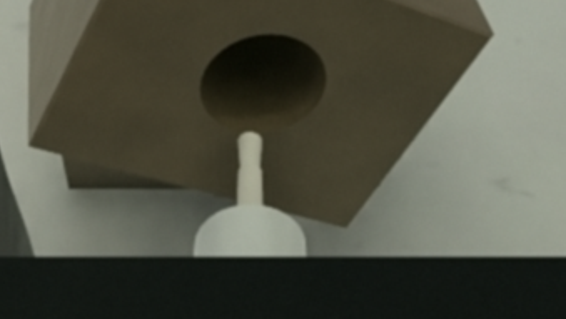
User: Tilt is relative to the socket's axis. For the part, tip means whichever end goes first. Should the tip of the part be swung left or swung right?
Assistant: It should be swung left.

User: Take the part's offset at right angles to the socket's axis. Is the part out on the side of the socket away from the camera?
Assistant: Yes

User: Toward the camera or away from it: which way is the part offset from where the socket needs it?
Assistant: Away

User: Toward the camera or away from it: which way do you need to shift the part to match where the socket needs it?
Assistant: Toward

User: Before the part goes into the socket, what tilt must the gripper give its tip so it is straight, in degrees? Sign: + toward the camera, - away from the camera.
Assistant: +5.9°

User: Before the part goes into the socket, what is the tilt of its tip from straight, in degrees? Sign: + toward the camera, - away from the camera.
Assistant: -5.9°

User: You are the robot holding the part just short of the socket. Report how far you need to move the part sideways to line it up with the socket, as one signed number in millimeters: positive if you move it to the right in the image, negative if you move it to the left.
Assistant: +3.8 mm

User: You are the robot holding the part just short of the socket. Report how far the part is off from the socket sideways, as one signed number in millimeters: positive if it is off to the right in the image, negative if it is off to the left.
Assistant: -3.8 mm

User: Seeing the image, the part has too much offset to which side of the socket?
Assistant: The left
